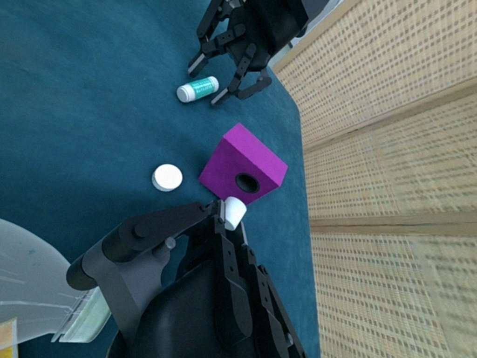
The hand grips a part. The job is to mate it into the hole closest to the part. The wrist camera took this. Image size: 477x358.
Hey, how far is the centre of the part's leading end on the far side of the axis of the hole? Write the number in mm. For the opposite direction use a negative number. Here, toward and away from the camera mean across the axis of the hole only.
+12.2
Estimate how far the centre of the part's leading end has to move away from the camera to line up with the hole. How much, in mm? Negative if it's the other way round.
-12.2
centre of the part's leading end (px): (236, 204)
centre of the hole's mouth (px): (246, 183)
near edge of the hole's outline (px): (250, 177)
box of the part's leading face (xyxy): [227, 196, 246, 212]
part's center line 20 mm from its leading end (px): (226, 219)
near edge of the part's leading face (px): (239, 199)
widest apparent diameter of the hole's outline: 22 px
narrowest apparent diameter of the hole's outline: 14 px
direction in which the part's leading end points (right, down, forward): [0.50, -0.64, 0.59]
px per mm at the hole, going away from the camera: 0.6
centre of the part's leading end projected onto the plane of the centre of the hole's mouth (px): (245, 190)
